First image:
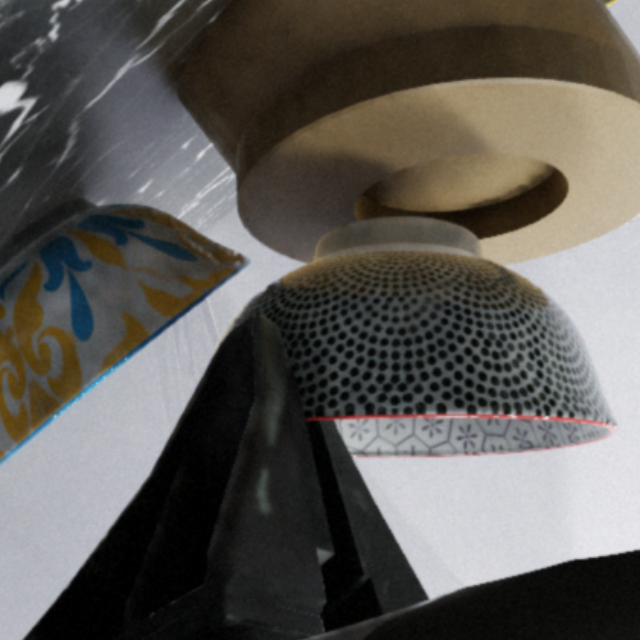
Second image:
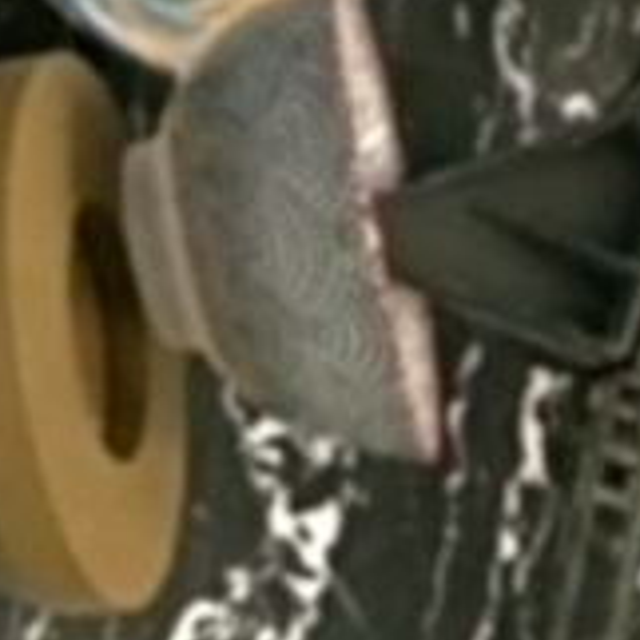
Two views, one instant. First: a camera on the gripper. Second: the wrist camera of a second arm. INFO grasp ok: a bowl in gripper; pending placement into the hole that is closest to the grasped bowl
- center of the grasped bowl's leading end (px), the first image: (398, 246)
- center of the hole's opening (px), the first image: (462, 204)
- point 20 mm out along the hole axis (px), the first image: (471, 268)
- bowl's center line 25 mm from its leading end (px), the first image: (400, 328)
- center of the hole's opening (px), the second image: (110, 329)
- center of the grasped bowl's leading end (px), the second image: (151, 247)
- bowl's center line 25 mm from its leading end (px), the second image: (254, 229)
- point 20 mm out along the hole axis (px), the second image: (192, 319)
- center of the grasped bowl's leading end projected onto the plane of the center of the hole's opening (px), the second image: (111, 253)
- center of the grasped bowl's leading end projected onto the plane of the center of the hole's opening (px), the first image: (395, 216)
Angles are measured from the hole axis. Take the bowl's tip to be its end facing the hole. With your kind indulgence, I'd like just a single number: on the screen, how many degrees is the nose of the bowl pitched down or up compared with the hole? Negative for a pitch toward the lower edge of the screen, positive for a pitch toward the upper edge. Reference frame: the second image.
-3°
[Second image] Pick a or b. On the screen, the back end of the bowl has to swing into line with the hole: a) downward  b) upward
a
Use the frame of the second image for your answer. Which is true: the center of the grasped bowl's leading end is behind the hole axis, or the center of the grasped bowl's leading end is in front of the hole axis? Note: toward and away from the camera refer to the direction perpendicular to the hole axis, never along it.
behind
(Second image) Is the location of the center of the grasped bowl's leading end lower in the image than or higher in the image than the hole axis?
higher
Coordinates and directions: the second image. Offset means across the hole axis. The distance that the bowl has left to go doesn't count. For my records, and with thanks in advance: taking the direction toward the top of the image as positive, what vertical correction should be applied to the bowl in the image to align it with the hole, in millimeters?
-18.0 mm
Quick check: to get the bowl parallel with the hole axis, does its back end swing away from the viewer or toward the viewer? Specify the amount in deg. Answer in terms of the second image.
3° toward
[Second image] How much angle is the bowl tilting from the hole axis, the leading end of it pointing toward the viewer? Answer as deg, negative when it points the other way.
3
